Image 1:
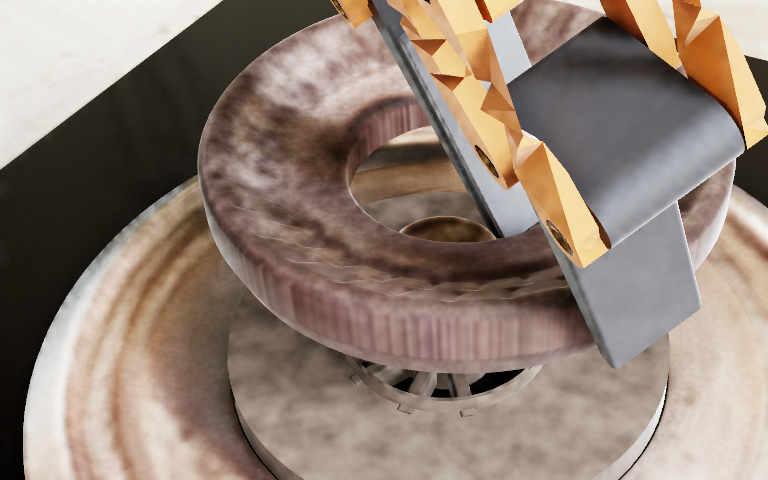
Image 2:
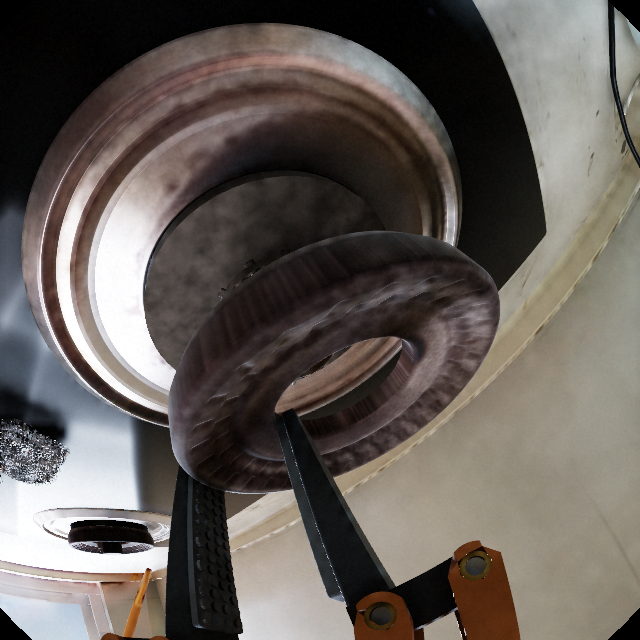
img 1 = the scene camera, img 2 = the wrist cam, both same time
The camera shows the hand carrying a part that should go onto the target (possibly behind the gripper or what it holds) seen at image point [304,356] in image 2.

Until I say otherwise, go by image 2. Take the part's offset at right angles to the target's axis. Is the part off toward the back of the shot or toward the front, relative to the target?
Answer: Toward the back
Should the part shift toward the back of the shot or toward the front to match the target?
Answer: Toward the front
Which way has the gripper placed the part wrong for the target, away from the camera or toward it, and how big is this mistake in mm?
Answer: Away from the camera, 10 mm.
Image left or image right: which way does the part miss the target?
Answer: Image right
